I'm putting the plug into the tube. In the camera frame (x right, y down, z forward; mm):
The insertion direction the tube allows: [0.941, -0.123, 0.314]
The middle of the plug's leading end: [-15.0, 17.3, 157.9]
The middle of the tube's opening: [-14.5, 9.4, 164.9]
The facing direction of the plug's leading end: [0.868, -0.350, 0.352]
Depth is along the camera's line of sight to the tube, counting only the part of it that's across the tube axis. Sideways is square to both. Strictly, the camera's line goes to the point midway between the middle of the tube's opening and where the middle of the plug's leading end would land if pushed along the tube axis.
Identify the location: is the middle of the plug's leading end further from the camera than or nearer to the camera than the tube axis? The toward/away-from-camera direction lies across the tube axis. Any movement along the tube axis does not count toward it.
Nearer
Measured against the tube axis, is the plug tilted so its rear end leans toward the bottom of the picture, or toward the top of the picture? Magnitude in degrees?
Down, 14°
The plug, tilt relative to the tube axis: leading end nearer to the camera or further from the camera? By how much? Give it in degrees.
Further, 2°
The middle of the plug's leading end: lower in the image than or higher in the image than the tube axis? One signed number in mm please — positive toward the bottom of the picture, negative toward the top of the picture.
8.2
